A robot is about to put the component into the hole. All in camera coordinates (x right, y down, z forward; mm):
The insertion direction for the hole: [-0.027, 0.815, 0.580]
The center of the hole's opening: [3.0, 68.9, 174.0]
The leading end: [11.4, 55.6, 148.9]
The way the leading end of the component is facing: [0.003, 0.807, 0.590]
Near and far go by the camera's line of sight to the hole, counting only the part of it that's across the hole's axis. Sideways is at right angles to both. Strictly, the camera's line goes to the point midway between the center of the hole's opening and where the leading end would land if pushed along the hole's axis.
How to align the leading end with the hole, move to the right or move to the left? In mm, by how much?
9.1 mm left

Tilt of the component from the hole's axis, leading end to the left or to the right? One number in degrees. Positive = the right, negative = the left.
2

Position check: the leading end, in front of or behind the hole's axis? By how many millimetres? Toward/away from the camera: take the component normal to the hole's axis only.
11.7 mm in front

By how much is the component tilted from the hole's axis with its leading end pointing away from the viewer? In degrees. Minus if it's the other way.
1
